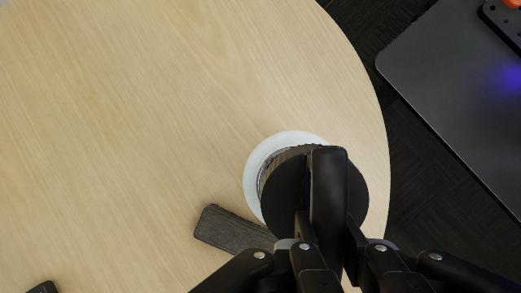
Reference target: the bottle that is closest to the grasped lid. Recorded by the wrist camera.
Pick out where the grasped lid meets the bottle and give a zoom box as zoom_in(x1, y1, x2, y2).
zoom_in(220, 130, 380, 290)
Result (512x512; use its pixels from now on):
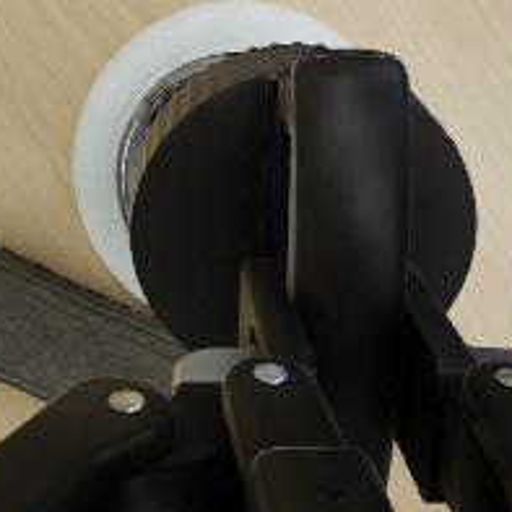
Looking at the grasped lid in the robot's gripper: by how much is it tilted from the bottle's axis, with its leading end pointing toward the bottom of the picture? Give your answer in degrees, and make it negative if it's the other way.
-17.8
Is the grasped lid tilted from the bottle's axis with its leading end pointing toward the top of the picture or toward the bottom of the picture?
up
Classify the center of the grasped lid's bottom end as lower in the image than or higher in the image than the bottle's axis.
lower
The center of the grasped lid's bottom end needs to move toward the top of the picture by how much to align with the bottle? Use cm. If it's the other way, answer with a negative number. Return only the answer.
+0.1
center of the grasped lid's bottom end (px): [288, 192]
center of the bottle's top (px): [238, 179]
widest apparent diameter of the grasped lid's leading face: 315 px
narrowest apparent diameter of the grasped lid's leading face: 288 px
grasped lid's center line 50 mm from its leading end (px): [329, 316]
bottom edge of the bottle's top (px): [238, 303]
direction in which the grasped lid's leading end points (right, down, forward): [0.02, -0.27, 0.96]
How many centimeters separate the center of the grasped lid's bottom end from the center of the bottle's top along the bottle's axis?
Unclear when looking along the axis: probably 0 to 2.1 cm. A side view would settle it.
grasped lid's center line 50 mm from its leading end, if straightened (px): [306, 226]
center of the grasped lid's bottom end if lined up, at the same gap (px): [238, 186]
